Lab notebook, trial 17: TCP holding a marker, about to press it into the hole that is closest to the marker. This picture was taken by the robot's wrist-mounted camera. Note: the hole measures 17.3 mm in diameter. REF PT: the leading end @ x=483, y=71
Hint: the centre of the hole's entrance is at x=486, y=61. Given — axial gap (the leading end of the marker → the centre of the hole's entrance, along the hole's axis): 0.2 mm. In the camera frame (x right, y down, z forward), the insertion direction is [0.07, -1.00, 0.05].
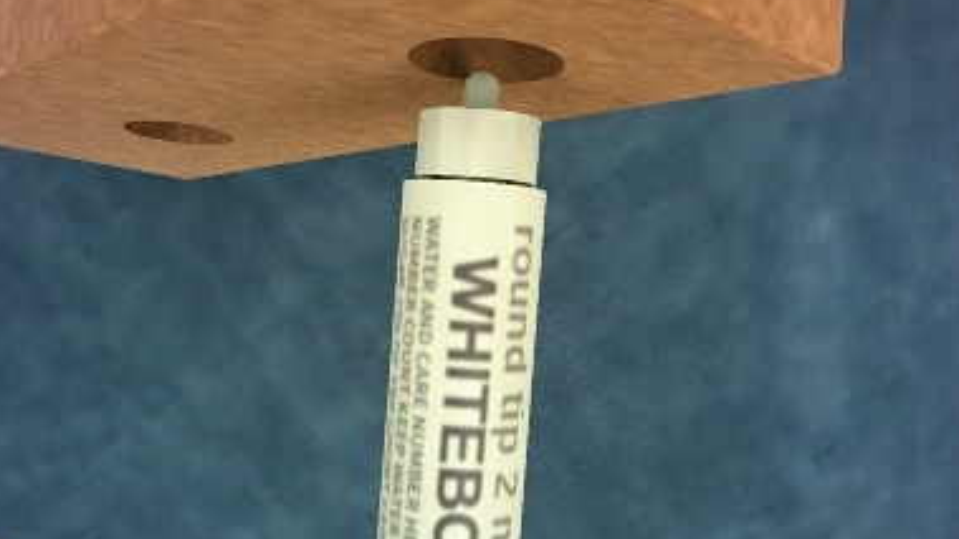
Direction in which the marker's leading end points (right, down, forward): [0.07, -1.00, -0.04]
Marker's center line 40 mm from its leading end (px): x=456, y=425
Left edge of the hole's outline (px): x=407, y=56

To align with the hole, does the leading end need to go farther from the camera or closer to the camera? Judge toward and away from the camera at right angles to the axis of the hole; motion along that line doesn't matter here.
Closer

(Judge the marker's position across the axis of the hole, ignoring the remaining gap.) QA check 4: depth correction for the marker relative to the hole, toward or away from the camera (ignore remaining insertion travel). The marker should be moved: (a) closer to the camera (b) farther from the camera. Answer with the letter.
a
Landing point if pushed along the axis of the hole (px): x=483, y=68

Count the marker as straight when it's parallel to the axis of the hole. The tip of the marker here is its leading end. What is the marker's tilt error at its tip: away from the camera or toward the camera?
The tip is off by 5° toward the camera.

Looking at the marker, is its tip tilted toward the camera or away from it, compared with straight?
toward
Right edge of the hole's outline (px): x=565, y=67
